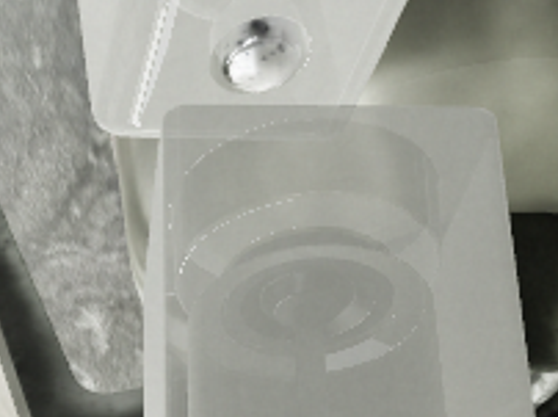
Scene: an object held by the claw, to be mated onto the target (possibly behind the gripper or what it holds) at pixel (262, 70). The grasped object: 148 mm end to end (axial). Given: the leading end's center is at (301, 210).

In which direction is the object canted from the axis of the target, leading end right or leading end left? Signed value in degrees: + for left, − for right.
-6
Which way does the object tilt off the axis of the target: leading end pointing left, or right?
Right
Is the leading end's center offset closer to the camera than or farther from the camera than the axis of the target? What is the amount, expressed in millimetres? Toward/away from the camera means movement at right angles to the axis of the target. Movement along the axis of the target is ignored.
Farther, 4.4 mm
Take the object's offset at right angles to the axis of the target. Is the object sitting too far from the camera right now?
Yes
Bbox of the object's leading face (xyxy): [141, 100, 502, 300]
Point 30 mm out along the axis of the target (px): (290, 222)
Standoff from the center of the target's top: 25.1 mm
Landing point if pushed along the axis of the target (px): (277, 86)
